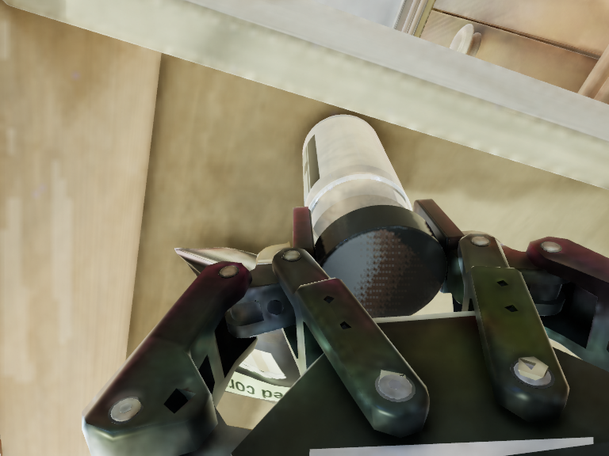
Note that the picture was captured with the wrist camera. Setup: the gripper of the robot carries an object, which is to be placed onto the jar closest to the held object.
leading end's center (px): (373, 257)
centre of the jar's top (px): (363, 241)
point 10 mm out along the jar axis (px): (367, 257)
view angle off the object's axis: 41.8°
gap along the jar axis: 7.7 mm
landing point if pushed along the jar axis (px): (369, 245)
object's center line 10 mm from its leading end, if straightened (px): (377, 275)
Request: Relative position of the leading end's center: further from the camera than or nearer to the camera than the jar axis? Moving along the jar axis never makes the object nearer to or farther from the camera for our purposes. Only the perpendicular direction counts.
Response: further
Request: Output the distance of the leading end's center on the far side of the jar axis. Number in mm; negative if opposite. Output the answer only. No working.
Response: +2.1
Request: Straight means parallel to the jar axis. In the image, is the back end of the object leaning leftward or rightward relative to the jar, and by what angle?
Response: Rightward, 3.6°
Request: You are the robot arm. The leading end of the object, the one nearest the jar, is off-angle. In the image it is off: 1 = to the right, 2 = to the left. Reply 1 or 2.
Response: 2
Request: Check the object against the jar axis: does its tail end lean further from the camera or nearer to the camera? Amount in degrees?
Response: 4.3° further
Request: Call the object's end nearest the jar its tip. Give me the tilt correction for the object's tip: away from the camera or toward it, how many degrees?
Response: Away from the camera, 4.3°
